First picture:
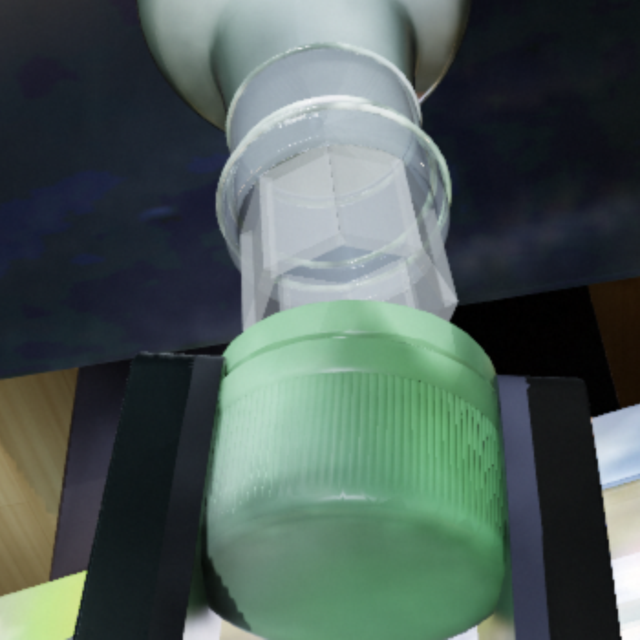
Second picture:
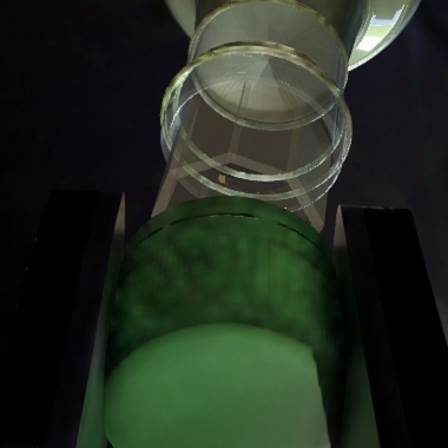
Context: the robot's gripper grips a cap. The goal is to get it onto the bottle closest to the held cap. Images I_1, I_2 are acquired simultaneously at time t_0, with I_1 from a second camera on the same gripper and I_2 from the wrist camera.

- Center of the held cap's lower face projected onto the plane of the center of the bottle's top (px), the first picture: (345,312)
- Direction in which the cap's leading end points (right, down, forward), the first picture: [0.02, -0.70, 0.71]
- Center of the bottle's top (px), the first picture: (350,316)
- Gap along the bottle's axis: 10.1 mm
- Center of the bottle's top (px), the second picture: (236,220)
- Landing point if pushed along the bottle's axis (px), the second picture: (240,224)
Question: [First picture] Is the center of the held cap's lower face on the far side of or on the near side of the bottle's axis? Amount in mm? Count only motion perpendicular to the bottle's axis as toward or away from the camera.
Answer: 0.6 mm to the near side
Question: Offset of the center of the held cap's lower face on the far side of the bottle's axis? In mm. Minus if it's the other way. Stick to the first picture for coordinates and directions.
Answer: -0.6
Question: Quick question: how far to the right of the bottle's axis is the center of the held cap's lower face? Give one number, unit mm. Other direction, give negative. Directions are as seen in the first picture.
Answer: -0.4
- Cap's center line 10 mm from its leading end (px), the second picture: (226,350)
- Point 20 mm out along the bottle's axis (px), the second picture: (209,353)
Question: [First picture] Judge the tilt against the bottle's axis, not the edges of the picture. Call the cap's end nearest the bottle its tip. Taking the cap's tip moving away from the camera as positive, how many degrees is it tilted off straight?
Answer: -7°
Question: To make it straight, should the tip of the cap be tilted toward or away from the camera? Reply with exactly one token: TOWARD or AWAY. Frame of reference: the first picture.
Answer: AWAY
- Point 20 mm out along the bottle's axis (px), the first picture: (373,483)
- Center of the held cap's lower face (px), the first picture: (356,389)
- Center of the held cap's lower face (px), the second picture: (228,287)
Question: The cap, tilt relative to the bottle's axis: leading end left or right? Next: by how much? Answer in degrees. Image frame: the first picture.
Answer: 8° right
